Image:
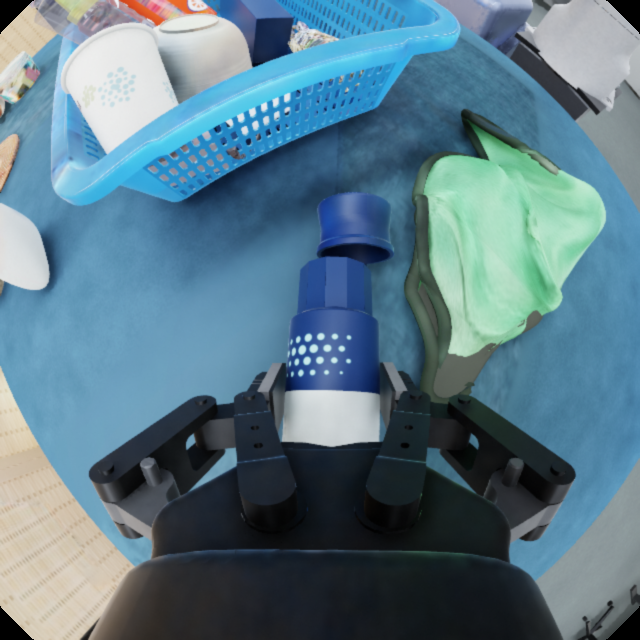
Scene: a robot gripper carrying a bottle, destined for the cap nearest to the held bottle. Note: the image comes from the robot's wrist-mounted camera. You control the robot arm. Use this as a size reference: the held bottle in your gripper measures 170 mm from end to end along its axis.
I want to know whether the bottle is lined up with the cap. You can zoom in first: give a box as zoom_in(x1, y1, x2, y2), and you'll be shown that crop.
zoom_in(210, 150, 520, 460)
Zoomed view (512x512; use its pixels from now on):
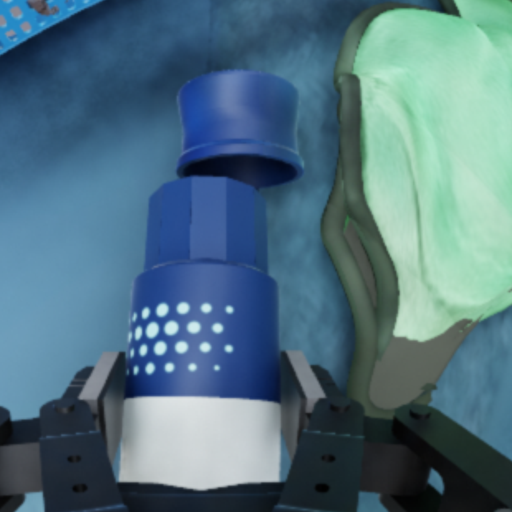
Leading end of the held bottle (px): (207, 205)
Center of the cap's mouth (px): (240, 174)
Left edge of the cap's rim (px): (181, 174)
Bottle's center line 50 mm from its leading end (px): (203, 345)
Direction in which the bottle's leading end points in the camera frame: [0.04, -0.94, 0.33]
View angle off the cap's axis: 74°
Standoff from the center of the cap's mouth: 13.6 mm
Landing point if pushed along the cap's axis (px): (207, 169)
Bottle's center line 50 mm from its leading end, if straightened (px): (205, 347)

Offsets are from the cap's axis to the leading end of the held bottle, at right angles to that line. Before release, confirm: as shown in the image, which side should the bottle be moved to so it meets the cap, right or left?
Right

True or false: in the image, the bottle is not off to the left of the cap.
False

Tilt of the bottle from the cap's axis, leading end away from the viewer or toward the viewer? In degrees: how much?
Away, 15°

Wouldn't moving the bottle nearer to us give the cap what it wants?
No

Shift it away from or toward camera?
Away
